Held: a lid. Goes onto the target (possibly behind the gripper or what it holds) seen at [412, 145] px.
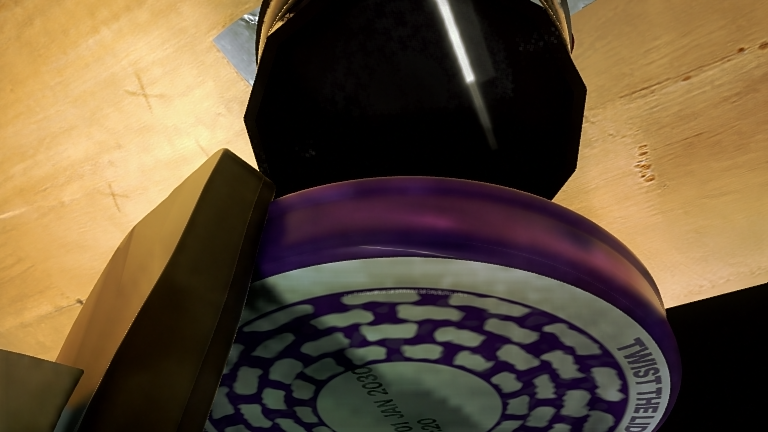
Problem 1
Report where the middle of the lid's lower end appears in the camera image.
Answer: (408, 360)
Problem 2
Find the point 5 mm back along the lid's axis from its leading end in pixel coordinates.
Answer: (408, 393)
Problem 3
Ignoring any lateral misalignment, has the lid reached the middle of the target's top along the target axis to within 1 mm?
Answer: no
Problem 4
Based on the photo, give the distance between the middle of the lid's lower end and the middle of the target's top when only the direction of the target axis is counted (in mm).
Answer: 35.7
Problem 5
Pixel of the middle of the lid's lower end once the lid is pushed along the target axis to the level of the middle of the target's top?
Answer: (408, 209)
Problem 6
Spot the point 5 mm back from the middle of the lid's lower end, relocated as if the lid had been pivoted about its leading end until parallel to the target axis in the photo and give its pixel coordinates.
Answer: (408, 391)
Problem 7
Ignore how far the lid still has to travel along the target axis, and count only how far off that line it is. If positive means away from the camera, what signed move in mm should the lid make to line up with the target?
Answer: -14.3 mm
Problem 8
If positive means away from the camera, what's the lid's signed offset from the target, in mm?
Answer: +14.3 mm
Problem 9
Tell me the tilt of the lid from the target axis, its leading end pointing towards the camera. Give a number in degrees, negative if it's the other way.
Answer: 6
